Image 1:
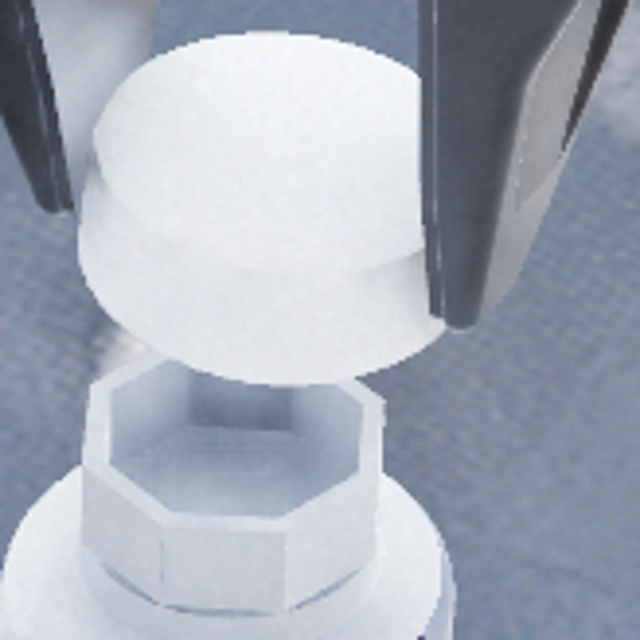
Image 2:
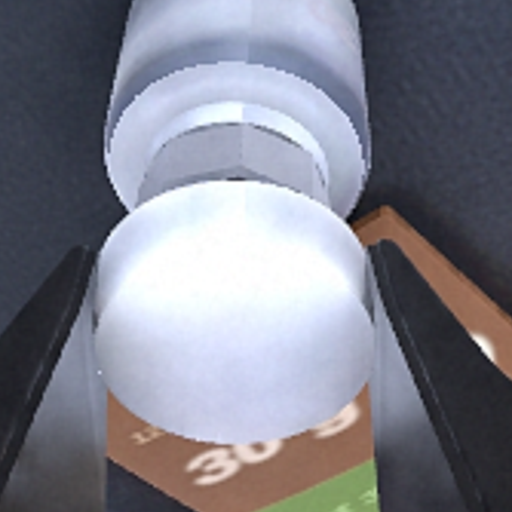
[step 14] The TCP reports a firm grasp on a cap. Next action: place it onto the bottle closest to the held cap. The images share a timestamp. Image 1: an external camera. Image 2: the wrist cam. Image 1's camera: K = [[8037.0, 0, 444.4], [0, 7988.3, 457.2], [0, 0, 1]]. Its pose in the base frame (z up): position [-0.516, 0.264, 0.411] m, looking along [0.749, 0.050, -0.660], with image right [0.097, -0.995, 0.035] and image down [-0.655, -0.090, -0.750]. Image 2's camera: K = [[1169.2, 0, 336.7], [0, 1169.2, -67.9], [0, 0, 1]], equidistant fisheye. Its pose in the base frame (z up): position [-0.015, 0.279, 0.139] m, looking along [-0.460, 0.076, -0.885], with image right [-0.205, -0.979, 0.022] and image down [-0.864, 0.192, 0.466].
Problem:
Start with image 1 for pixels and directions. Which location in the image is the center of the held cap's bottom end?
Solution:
[272, 272]

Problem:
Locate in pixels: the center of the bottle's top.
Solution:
[233, 431]

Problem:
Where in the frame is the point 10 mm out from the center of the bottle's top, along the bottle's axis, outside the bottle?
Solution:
[235, 322]

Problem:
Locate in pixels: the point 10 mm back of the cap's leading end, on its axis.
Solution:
[285, 160]

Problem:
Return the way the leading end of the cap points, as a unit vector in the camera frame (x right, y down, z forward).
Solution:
[-0.10, 0.75, 0.65]

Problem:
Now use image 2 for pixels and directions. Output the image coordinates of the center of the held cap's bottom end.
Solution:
[232, 277]

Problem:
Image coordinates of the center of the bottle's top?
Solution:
[231, 242]

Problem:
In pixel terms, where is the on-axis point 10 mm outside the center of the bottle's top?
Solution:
[226, 307]

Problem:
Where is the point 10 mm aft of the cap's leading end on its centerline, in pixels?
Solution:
[234, 349]

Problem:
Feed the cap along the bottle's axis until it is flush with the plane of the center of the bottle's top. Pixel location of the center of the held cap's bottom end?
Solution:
[237, 207]

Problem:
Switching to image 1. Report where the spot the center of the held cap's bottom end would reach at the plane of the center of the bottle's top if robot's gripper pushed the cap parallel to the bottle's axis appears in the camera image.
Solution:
[269, 388]

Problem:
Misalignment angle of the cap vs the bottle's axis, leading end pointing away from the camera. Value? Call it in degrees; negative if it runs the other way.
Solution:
-1

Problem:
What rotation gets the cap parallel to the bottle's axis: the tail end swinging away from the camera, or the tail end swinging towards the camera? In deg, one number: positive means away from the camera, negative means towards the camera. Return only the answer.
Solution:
-1

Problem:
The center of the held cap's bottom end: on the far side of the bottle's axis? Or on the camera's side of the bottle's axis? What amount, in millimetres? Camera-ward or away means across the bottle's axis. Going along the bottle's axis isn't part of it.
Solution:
Far side, 4.6 mm

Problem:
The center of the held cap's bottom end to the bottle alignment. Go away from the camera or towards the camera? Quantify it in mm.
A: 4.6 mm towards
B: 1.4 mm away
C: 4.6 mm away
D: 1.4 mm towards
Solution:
A

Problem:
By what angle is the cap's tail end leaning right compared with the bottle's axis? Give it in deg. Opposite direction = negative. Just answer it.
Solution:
4

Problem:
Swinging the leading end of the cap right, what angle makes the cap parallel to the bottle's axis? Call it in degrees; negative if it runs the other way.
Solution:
4

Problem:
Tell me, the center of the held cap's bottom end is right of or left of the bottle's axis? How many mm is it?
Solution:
Right, 2.4 mm

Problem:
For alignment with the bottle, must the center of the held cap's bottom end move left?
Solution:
Yes

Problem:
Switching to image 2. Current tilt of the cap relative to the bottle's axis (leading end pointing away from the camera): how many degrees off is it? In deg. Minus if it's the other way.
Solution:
2
